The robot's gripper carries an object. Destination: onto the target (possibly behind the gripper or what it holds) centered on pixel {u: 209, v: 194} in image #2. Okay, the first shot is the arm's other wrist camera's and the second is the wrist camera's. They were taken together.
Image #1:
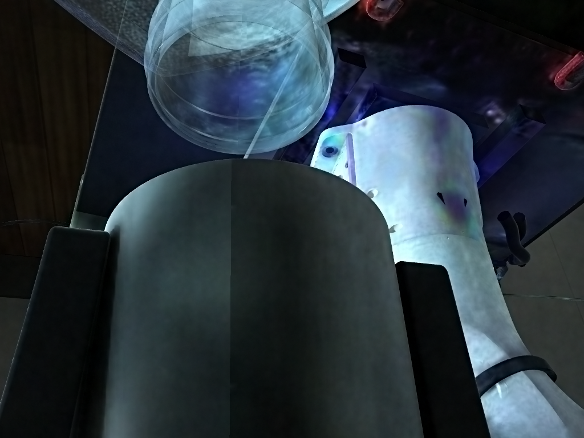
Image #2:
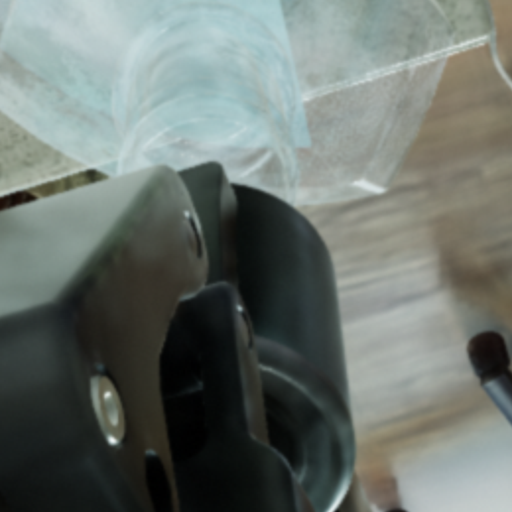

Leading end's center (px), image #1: (249, 251)
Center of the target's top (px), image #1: (239, 94)
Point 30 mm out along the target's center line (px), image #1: (236, 219)
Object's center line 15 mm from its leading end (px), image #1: (250, 341)
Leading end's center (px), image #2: (212, 290)
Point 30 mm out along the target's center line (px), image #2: (213, 281)
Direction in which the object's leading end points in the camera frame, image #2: [0.02, -0.50, 0.87]
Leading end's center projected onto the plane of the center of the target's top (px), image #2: (207, 184)
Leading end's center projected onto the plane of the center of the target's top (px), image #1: (250, 97)

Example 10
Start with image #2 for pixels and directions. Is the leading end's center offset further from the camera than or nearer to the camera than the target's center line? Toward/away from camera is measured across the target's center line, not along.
Nearer

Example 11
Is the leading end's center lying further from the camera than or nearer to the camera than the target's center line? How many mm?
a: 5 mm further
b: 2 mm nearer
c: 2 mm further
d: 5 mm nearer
b

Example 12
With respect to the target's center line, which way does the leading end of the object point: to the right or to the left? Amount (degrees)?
1.2° right

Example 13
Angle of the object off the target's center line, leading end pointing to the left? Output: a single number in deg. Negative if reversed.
-1.2

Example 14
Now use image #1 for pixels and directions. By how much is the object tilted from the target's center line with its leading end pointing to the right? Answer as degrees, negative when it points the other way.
-0.9
